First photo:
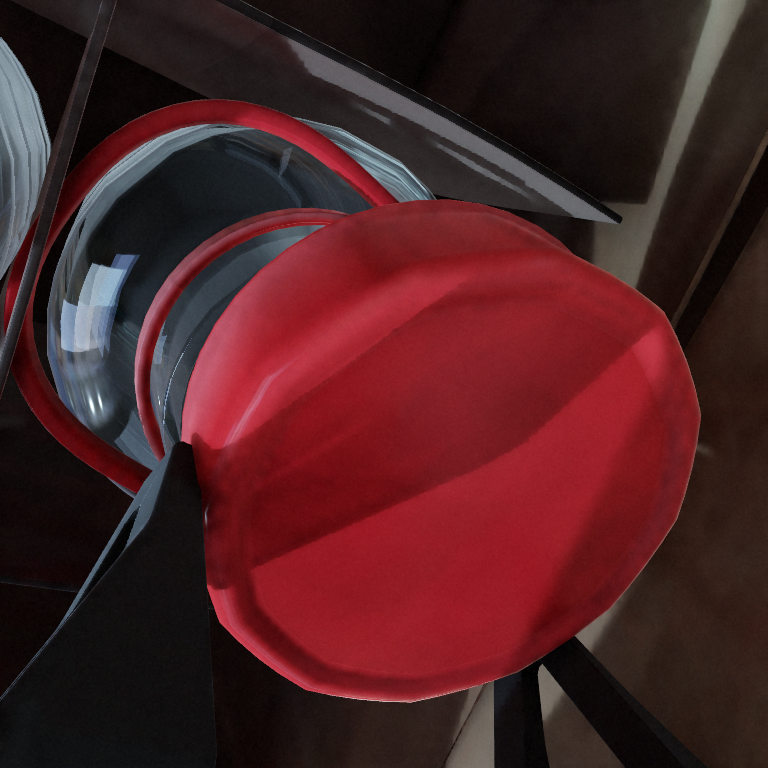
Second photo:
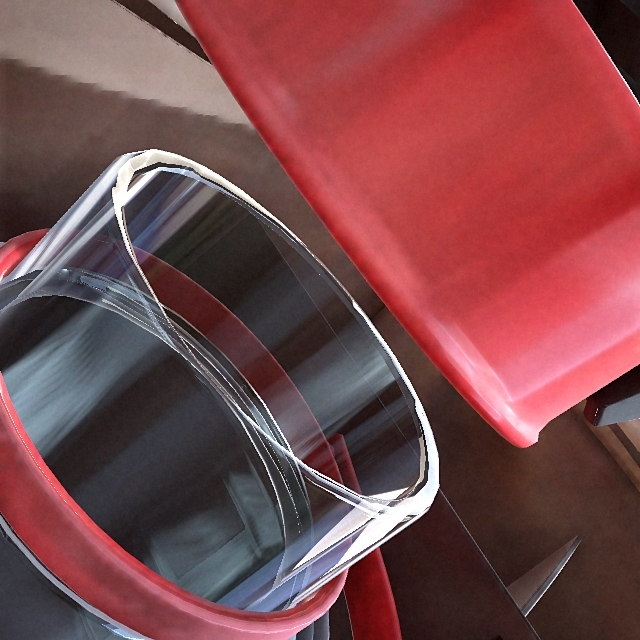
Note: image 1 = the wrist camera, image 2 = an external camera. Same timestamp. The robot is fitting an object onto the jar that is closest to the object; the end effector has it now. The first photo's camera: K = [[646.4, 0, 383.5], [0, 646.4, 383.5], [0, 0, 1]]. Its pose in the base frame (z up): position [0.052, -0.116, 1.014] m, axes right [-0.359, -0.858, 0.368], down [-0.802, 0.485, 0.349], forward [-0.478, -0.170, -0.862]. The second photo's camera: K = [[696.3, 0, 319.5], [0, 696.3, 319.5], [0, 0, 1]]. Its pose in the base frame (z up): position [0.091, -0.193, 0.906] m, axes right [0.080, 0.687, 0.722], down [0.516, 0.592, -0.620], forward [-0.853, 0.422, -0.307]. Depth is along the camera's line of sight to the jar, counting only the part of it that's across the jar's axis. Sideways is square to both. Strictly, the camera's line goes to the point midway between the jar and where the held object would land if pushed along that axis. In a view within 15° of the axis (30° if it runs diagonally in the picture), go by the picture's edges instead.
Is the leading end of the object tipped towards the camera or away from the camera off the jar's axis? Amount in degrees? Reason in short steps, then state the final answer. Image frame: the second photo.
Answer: If it were straight, the object would be seen about 81° from end-on
It's seen about 85° from end-on
Its tail end leans 85 - 81 = 4° away from the camera, so its leading end points towards the camera
So: 4° towards
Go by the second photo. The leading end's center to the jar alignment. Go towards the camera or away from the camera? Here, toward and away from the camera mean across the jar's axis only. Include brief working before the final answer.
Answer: The second photo: leading end at (356, 203), jar at (295, 316)
The first photo: leading end at (415, 426), jar at (344, 422)
Let g be the gap along the axis, d the offset away from the second photo's camera, and s the offset downward in the second photo
s ≈ -9.0 mm
In the second photo it looks 23.3 mm out along the axis: 0.94 g + 0.33 d + 0.01 s = 23.3
In the first photo it looks 12.8 mm across the axis (right is positive): -0.54 d - 0.84 s = 12.8
Solving: g = 28.3 mm, d = -9.7 mm
So: away
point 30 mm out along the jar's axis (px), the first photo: (383, 471)
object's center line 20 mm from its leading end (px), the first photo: (444, 471)
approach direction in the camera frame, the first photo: [-0.37, -0.35, 0.86]
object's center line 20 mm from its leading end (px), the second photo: (442, 138)
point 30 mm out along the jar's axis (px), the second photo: (398, 226)
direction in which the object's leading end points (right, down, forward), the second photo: [-0.79, 0.57, 0.22]
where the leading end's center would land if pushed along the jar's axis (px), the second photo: (255, 295)
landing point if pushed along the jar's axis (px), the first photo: (374, 386)
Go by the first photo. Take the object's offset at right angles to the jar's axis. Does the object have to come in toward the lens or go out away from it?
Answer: out
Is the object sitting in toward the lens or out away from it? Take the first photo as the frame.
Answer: in
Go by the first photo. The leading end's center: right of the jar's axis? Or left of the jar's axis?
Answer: right
